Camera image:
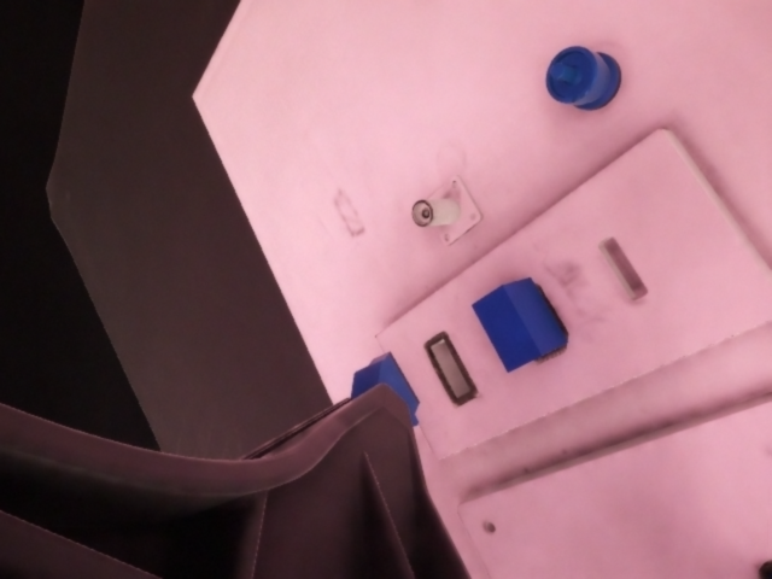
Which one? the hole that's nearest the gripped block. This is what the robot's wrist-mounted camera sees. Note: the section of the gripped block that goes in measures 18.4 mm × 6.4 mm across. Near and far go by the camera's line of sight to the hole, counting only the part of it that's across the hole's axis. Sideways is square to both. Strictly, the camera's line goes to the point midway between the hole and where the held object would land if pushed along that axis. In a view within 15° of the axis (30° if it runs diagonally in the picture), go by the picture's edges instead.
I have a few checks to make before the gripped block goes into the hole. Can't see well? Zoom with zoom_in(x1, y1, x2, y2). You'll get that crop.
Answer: zoom_in(330, 290, 490, 450)
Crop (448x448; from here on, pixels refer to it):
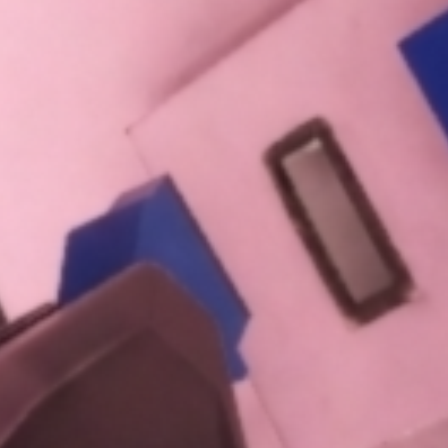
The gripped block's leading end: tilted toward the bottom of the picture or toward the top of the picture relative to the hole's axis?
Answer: up
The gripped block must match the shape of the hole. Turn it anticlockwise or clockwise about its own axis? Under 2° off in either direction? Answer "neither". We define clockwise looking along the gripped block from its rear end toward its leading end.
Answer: anticlockwise
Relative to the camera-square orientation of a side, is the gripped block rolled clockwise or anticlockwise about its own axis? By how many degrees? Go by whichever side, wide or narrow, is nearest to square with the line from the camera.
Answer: 33° clockwise
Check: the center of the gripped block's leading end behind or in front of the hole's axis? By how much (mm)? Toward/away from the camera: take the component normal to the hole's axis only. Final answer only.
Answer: 2 mm behind
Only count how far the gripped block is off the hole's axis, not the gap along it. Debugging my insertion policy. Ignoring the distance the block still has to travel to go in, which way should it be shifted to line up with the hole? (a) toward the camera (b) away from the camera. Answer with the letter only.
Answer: a
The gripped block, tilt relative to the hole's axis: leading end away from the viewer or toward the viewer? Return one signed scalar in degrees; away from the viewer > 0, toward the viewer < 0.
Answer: 21
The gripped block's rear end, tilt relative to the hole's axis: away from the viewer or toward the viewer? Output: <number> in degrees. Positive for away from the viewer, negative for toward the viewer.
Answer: -21
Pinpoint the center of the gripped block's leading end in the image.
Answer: x=185, y=255
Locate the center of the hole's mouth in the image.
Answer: x=334, y=221
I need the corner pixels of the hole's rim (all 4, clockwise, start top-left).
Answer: x=276, y=162, x=317, y=136, x=395, y=285, x=352, y=307
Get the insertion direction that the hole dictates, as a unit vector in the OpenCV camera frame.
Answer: [0.67, -0.15, 0.72]
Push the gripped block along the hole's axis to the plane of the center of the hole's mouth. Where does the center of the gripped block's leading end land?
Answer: x=314, y=203
